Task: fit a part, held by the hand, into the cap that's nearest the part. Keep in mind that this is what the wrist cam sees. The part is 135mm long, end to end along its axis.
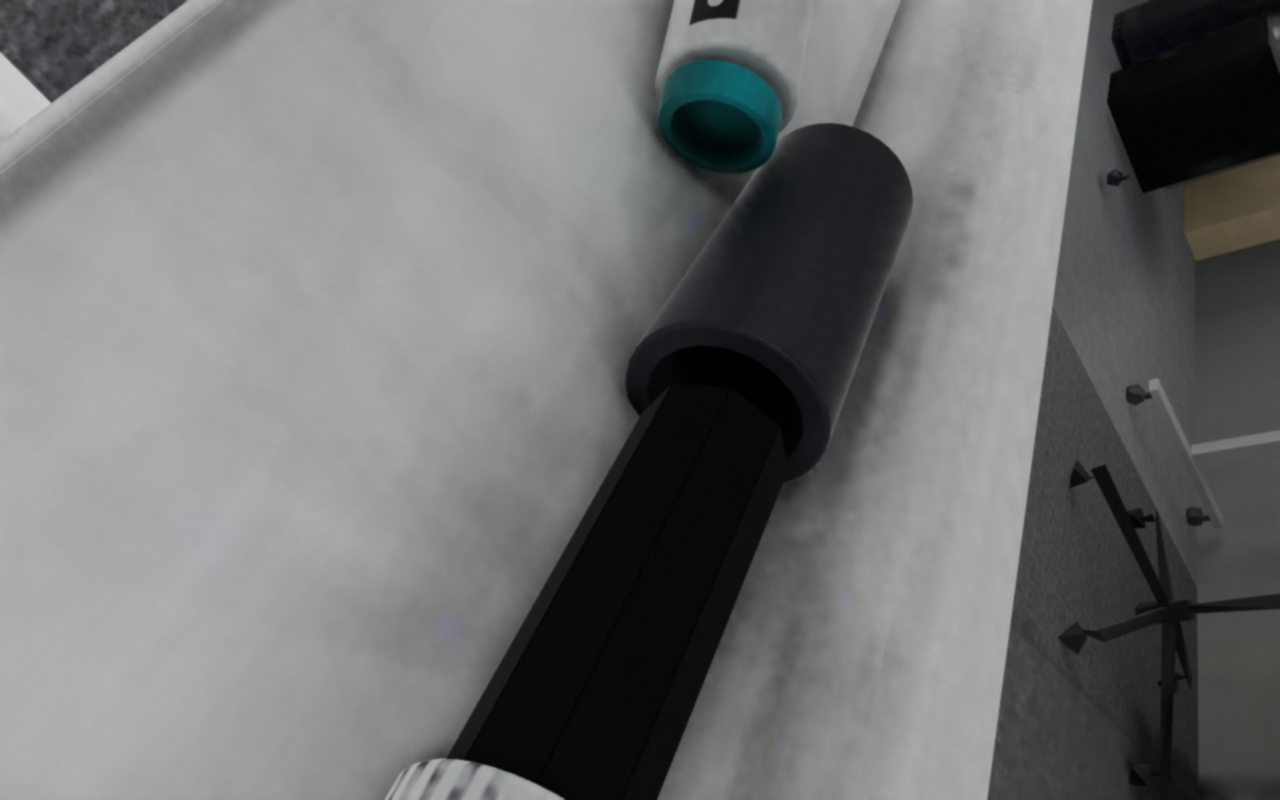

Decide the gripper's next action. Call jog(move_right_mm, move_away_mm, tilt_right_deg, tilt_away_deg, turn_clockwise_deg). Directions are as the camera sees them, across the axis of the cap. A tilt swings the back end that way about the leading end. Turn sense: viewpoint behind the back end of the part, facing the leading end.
jog(-0.5, 1.6, -1, 0, 0)
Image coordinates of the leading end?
(714, 442)
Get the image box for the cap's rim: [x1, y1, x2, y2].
[649, 343, 803, 469]
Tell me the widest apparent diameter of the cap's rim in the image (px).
164 px
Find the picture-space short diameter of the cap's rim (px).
114 px
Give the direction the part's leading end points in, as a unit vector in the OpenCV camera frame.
[0.37, -0.63, 0.68]
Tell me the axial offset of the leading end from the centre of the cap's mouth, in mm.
6 mm
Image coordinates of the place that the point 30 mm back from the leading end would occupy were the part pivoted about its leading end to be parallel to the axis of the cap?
(569, 726)
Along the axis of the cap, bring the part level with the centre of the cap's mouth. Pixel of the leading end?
(735, 400)
